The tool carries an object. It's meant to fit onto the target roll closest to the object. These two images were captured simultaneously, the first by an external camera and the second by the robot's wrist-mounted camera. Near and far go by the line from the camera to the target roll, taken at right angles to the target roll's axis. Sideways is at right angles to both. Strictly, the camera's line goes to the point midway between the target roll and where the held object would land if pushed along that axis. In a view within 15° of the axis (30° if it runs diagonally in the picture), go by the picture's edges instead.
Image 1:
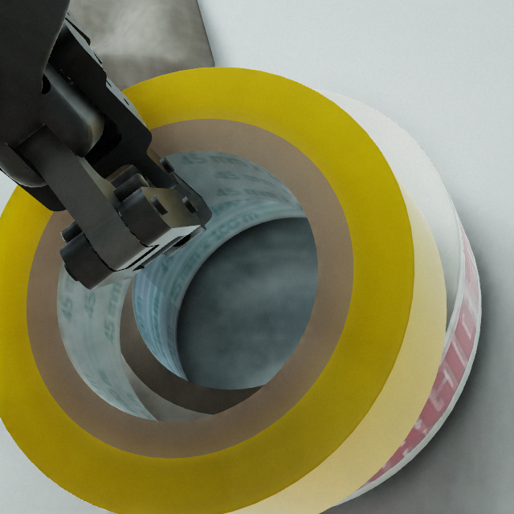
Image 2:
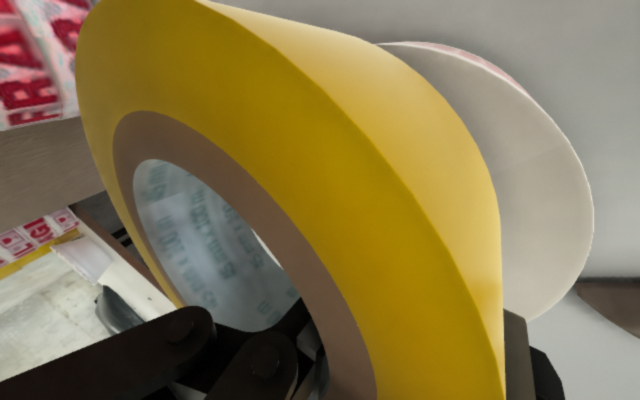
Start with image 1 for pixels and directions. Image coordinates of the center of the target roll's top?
(243, 273)
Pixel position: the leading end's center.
(235, 318)
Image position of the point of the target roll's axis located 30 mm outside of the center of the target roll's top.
(211, 234)
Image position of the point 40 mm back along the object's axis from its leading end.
(184, 283)
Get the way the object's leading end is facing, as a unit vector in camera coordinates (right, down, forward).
[0.34, 0.29, 0.90]
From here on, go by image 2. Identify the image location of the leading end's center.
(301, 221)
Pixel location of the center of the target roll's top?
(359, 231)
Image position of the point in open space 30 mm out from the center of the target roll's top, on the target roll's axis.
(330, 282)
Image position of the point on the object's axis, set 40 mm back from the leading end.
(217, 288)
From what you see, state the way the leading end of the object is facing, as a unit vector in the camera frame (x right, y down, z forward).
[0.55, -0.41, 0.72]
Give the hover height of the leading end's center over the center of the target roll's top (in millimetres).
15.6 mm
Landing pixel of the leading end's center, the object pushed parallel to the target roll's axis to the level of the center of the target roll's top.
(319, 202)
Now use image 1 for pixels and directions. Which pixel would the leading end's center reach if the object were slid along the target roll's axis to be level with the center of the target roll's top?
(251, 336)
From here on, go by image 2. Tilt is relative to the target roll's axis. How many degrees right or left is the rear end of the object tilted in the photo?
7° left.
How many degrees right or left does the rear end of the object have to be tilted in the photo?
7° right.
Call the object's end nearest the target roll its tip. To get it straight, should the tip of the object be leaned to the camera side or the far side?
Lean it 2° to the camera side.
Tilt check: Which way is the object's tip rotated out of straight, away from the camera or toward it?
The tip is rotated 2° away from the camera.
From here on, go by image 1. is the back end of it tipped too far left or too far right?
left
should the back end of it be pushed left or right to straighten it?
right
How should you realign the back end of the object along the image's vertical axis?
Tilt it up
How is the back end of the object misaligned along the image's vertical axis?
Tilted down
